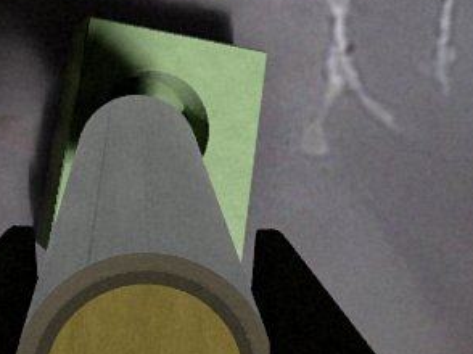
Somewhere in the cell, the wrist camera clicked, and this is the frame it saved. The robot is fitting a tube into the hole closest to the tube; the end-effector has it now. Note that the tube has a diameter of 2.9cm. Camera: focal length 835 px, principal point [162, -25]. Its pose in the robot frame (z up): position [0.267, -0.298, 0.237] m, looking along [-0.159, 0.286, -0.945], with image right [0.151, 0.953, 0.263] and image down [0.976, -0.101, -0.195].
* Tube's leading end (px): [137, 154]
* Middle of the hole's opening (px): [153, 129]
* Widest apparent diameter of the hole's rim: 119 px
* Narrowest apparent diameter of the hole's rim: 112 px
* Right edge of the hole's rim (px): [209, 129]
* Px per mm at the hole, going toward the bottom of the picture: 3.9
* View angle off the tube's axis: 13°
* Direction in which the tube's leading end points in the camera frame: [-0.04, -0.02, 1.00]
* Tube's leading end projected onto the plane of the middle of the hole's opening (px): [127, 154]
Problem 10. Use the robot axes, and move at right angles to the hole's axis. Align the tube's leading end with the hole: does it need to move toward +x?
No
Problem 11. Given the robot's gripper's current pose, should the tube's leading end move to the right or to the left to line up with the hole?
Right
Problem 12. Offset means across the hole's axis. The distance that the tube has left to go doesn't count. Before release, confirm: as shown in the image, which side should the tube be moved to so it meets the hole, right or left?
Right
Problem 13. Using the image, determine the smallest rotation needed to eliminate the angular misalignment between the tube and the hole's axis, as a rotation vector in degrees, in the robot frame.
[-15, -10, 0]
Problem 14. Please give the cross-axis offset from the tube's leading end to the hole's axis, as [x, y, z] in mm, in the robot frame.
[-5.1, 7.9, 0.0]
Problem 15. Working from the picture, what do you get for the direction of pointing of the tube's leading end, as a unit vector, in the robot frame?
[-0.18, 0.25, -0.95]
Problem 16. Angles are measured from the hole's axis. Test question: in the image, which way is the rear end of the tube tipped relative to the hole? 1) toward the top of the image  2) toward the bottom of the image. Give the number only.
2
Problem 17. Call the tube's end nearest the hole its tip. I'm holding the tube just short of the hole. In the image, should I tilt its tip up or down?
Down
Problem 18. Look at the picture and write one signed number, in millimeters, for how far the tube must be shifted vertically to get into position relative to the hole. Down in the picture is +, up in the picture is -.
-6.3 mm
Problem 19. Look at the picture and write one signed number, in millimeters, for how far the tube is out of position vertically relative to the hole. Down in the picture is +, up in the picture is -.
+6.3 mm
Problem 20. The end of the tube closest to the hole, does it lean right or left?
It leans right.
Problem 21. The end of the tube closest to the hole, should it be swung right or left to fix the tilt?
It should be swung left.
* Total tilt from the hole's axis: 18°
